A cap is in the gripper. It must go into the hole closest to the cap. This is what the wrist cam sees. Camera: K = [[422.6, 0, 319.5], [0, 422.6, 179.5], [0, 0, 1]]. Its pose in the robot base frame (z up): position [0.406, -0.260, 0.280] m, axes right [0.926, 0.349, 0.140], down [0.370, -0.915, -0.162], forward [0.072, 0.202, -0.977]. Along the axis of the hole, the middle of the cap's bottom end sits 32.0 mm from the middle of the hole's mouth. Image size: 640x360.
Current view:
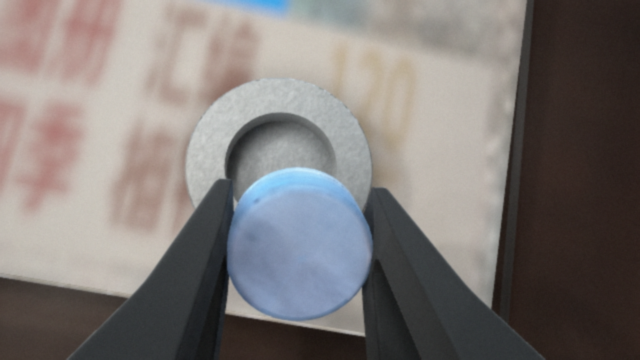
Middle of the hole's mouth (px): (281, 166)
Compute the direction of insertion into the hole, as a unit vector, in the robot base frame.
[0.00, 0.00, -1.00]
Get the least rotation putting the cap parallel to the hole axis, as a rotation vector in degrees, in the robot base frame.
[-23, -7, 0]
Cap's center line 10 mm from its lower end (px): (299, 246)
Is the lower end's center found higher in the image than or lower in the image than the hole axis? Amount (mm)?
22 mm lower
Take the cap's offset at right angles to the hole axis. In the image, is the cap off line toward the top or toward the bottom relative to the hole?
Toward the bottom
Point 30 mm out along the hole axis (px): (288, 143)
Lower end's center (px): (297, 229)
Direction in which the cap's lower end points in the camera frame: [-0.10, -0.26, 0.96]
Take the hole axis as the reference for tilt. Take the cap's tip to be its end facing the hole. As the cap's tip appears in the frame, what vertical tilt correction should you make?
Tip tilted down
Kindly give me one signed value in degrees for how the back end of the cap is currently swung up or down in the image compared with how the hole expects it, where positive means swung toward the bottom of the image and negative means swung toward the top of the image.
+24.5°
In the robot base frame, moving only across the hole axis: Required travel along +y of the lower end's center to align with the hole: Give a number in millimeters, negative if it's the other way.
19
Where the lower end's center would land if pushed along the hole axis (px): (288, 234)
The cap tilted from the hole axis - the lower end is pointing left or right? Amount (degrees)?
1.5° right
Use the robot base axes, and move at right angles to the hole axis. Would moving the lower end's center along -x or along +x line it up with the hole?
-x
